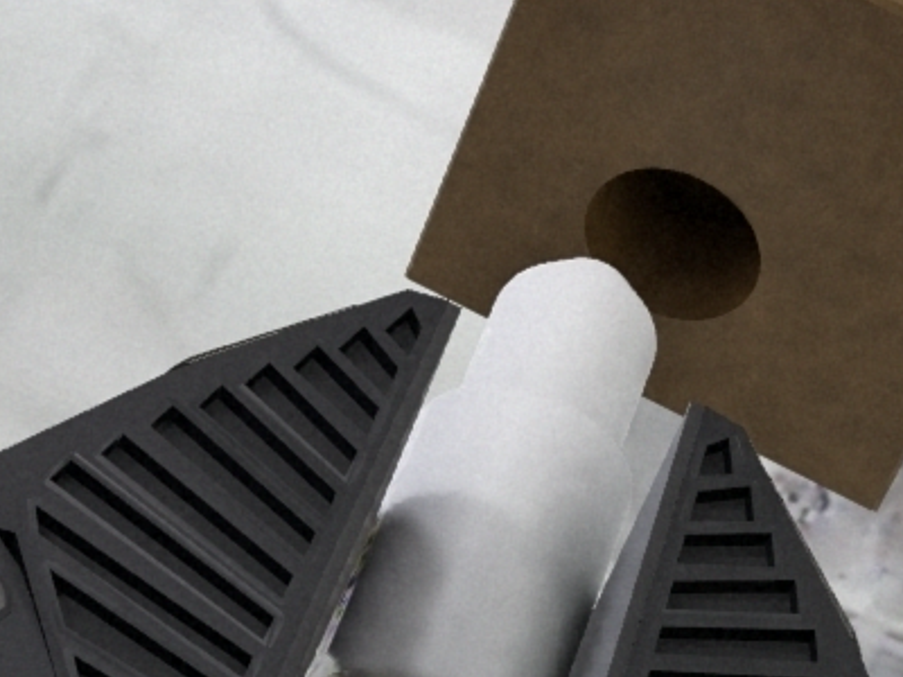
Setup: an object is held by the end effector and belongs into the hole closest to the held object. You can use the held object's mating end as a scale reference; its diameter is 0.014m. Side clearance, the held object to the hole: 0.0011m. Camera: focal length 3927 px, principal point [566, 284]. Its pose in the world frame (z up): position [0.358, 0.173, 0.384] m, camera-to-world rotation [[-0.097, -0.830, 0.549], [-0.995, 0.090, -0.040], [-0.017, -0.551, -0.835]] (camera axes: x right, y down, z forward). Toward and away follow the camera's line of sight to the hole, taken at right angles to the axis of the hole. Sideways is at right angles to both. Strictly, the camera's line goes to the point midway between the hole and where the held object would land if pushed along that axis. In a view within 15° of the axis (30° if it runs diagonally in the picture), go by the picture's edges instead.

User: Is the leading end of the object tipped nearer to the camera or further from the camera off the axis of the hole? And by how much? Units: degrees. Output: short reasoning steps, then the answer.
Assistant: If it were straight, the object would be seen about 42° from end-on
It's seen about 47° from end-on
Its tail end leans 47 - 42 = 5° further from the camera, so its leading end points nearer to the camera
So: 5 degrees nearer

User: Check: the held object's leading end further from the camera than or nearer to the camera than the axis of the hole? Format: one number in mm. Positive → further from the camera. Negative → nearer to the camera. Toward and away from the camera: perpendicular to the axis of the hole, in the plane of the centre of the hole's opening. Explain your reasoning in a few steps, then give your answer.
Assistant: Leading end at [593, 284], hole at [671, 245]
Gap along the axis ≈ 14.7 mm
Pushed straight in, it lands at [649, 186]
Its miss has a component of 40.2 px nearer to the camera
Scale that way ≈ 8.77 px/mm
Offset = 40.2 / 8.77 = 4.6 mm
So: -4.6

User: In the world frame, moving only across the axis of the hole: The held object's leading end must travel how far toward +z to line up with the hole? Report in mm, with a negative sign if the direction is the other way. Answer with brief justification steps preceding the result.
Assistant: Move to the right ≈ 4.2 mm, along [-0.50, -0.82, -0.27]
Move further from the camera ≈ 4.6 mm, along [-0.14, 0.39, -0.91]
z: 4.2 × -0.27 + 4.6 × -0.91 = -5.3 mm
So: -5.3

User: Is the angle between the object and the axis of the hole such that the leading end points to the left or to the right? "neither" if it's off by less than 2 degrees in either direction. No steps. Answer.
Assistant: Left

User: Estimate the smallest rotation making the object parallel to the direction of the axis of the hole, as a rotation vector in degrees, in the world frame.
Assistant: [2, 7, -4]

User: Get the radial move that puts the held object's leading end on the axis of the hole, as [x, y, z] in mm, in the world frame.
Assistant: [-2.8, -1.7, -5.3]

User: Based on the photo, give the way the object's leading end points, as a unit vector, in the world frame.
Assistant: [0.91, -0.36, -0.20]
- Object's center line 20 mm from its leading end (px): [526, 453]
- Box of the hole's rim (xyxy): [585, 168, 760, 320]
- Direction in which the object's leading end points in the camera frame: [0.27, -0.68, 0.68]
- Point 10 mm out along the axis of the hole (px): [635, 311]
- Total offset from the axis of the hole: 6.3 mm
